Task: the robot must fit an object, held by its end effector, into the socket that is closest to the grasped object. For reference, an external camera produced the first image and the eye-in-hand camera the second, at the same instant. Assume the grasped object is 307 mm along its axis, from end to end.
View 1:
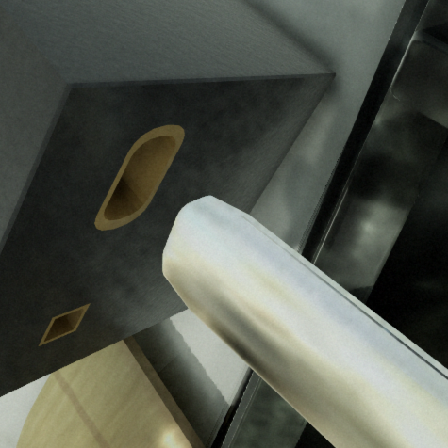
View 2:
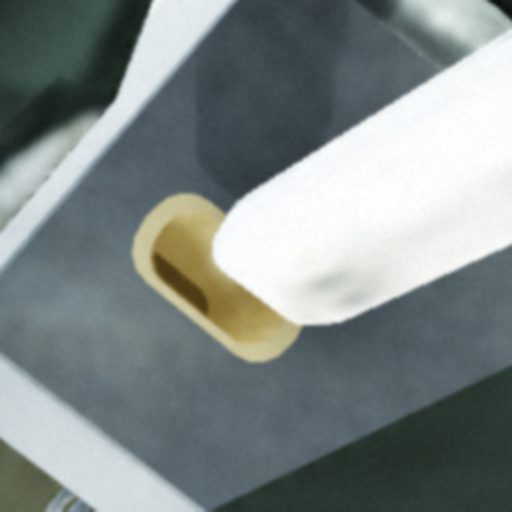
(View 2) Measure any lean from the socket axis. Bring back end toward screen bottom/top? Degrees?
Toward screen bottom, 8.5°
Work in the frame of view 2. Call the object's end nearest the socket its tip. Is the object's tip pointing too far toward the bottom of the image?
Yes
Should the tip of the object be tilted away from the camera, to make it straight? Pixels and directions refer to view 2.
No
